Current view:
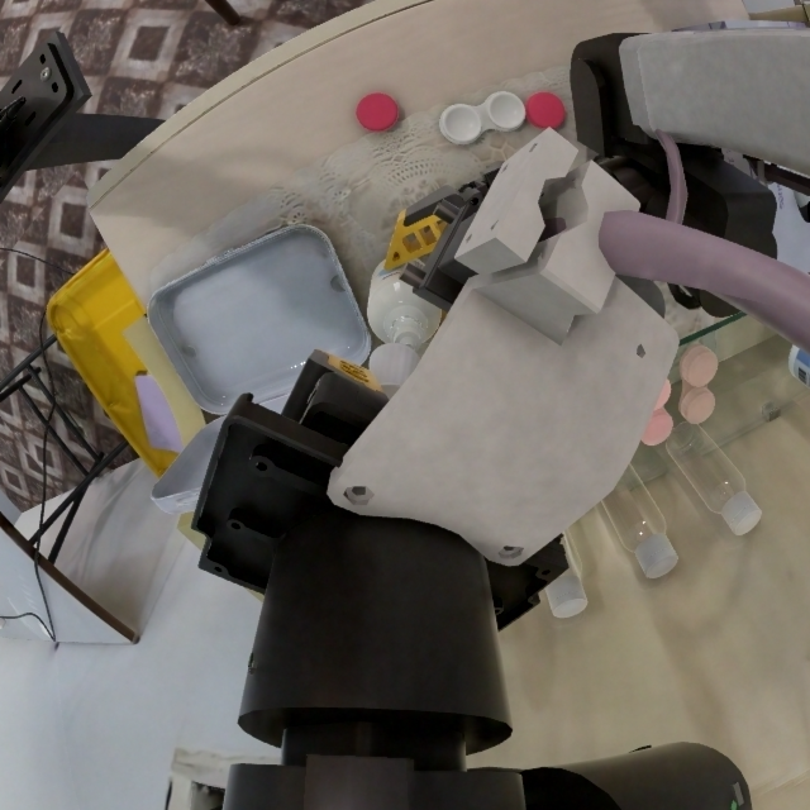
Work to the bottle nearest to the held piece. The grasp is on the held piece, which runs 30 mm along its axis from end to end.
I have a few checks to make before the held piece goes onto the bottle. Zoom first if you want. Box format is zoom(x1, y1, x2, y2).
zoom(330, 300, 460, 430)
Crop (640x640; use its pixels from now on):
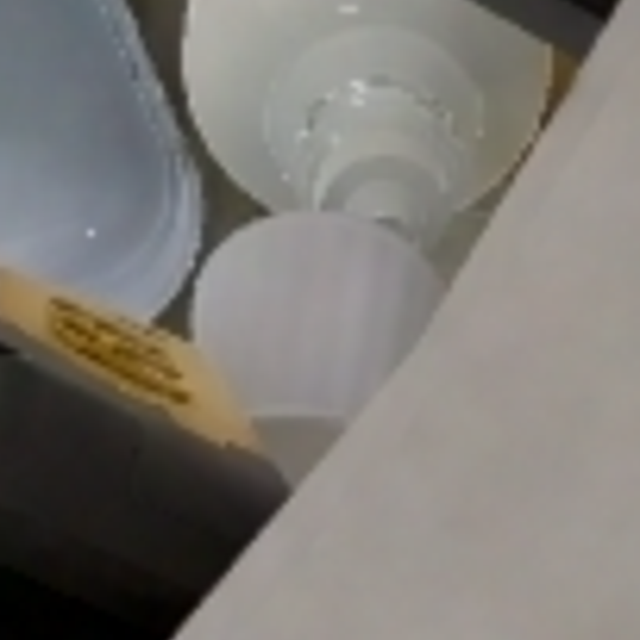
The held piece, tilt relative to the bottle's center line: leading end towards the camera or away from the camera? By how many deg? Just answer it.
Towards, 6°
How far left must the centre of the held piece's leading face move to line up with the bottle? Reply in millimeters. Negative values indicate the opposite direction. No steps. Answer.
-6.7
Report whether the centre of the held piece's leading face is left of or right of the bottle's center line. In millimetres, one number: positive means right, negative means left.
-6.7
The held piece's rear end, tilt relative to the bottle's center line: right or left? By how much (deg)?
Left, 5°
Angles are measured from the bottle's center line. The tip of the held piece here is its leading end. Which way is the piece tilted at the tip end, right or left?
Right
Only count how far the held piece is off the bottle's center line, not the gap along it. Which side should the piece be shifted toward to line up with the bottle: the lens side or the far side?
the lens side
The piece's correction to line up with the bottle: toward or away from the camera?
Toward
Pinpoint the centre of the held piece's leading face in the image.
(320, 315)
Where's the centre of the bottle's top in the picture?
(386, 240)
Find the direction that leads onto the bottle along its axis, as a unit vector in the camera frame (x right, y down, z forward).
[-0.03, -0.53, 0.85]
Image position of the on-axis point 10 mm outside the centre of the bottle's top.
(390, 283)
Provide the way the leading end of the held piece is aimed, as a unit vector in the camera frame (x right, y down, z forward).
[0.06, -0.62, 0.78]
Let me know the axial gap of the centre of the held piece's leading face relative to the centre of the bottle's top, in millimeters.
5.3 mm
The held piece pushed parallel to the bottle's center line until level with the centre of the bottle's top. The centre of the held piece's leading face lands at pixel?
(320, 292)
